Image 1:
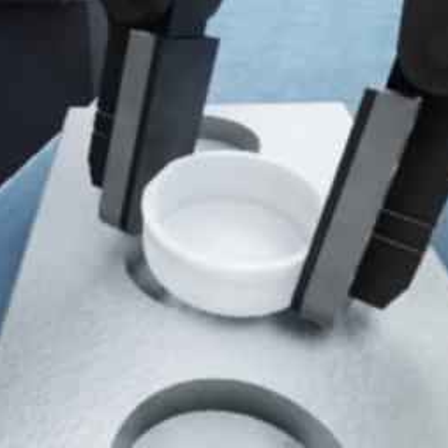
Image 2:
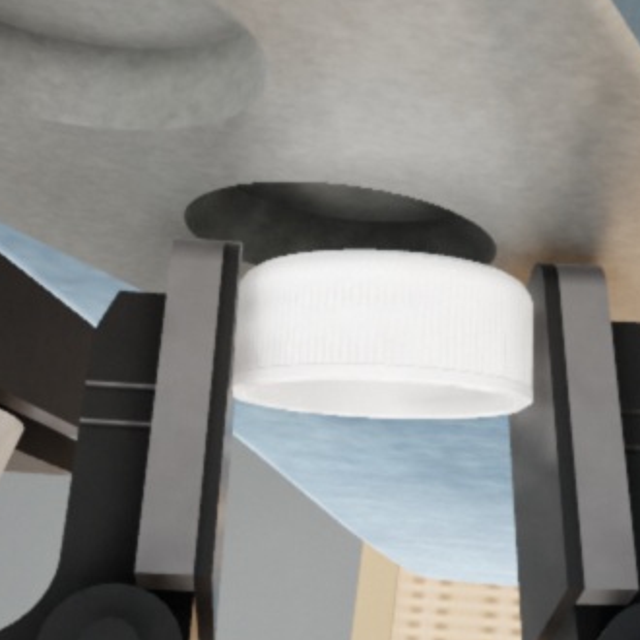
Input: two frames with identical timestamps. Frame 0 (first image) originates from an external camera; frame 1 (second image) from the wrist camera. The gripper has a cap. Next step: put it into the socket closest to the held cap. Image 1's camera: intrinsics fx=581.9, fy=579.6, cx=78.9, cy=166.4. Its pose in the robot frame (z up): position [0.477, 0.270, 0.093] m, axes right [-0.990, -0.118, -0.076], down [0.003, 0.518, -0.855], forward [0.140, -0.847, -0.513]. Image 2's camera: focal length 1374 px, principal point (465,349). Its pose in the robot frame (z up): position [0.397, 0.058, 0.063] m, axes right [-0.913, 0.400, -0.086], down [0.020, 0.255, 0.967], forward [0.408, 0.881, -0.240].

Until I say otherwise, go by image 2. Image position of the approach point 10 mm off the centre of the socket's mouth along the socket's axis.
(331,329)
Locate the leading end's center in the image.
(386,279)
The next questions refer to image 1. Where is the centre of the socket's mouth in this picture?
(207,254)
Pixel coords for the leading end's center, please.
(228,256)
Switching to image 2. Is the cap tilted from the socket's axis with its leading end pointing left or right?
left
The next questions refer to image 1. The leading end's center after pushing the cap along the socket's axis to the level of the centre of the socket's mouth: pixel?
(227,269)
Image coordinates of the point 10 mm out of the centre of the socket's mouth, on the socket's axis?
(209,213)
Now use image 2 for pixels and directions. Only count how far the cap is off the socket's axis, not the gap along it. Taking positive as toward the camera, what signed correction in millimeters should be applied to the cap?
+2 mm
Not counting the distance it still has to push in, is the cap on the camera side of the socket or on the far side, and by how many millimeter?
On the far side, 2 mm.
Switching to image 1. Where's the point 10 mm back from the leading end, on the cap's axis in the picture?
(233,216)
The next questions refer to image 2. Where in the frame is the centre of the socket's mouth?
(341,238)
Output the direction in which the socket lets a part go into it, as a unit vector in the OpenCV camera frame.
[0.09, -0.97, 0.24]
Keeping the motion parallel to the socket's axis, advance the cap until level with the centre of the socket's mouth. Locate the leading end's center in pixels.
(389,249)
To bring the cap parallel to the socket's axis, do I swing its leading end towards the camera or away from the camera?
away
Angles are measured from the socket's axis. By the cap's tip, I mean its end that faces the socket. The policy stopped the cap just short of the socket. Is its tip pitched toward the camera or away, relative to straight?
Its tip is pitched toward the camera.
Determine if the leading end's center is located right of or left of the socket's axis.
right
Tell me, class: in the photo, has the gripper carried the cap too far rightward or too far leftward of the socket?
It has carried it too far rightward.
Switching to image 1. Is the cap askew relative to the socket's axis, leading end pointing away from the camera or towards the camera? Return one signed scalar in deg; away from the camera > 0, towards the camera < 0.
+5
